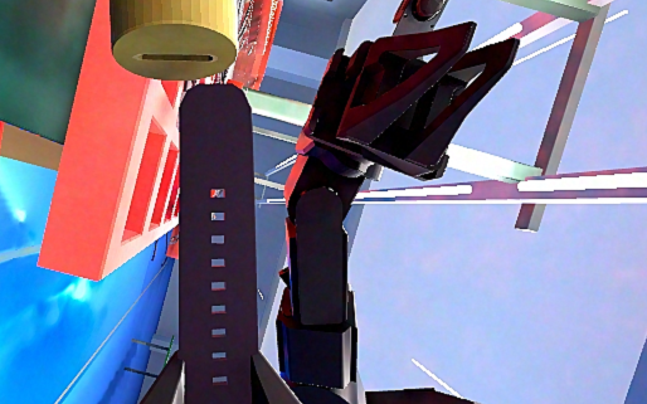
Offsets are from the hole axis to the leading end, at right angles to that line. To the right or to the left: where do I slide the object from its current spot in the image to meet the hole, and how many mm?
To the left, 10.8 mm
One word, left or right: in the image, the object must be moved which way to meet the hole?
left
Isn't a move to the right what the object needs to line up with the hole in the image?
No
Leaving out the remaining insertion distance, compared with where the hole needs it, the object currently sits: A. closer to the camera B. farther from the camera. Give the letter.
A
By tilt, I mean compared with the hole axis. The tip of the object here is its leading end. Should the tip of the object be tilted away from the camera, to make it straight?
No
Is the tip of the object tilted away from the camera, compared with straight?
Yes
